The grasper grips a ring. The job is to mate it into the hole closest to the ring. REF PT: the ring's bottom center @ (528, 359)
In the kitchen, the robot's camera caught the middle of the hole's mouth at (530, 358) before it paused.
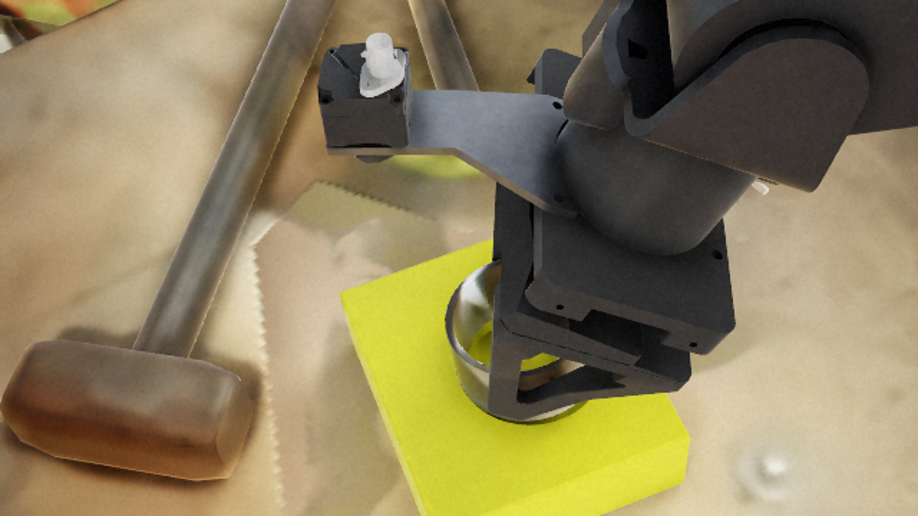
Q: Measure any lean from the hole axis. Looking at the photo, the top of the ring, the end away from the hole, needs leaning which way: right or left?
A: right
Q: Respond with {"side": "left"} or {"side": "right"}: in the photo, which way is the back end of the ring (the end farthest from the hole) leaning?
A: {"side": "left"}
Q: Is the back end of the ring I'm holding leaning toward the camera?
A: No.
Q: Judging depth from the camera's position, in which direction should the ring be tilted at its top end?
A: Toward the camera's position
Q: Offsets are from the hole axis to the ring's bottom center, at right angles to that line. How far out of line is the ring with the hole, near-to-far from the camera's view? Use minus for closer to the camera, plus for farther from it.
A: -3.0 mm
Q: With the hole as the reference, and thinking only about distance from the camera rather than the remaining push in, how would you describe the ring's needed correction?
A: Further from the camera
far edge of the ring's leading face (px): (525, 301)
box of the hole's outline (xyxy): [455, 295, 606, 425]
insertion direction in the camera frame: [0.08, 0.58, 0.81]
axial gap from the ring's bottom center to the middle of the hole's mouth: 4.1 mm
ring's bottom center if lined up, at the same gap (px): (529, 352)
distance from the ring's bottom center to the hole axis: 3.1 mm
